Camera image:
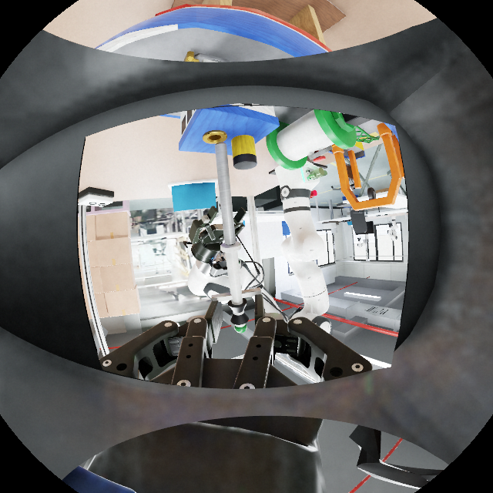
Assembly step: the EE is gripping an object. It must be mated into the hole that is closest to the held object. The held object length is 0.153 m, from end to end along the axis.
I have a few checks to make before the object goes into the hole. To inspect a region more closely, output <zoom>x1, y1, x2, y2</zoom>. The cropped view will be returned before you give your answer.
<zoom>170, 110, 270, 210</zoom>
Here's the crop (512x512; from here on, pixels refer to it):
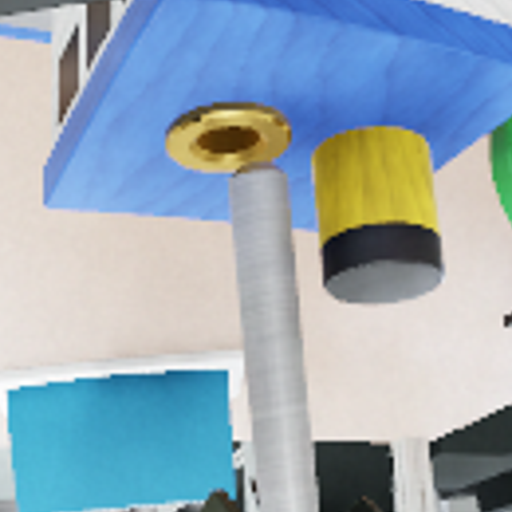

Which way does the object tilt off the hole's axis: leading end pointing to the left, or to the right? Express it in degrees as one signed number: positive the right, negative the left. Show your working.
Leading end at (256, 164)
30 mm back along its center line: (276, 382)
If it were straight, that would be at (273, 373)
The difference has a component of 3.4 px to the right
At about 7.75 px/mm, that's 3.4 / 7.75 = 0.4 mm
Its tail end leans asin(0.4 / 30) = 1° that way, so its leading end points to the left
Answer: -1

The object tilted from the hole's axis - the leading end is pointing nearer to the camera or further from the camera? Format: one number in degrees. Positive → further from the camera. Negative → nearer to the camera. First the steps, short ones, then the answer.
If it were straight, the object would be seen about 62° from end-on
It's seen about 78° from end-on
Its tail end leans 78 - 62 = 16° further from the camera, so its leading end points nearer to the camera
Answer: -16

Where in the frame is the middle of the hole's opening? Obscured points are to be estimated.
(228, 145)

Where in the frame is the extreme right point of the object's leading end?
(284, 162)

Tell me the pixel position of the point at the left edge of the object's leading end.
(228, 167)

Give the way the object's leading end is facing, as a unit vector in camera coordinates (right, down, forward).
[-0.08, -0.95, -0.30]

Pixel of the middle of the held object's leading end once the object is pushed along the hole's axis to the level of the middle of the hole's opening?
(255, 143)
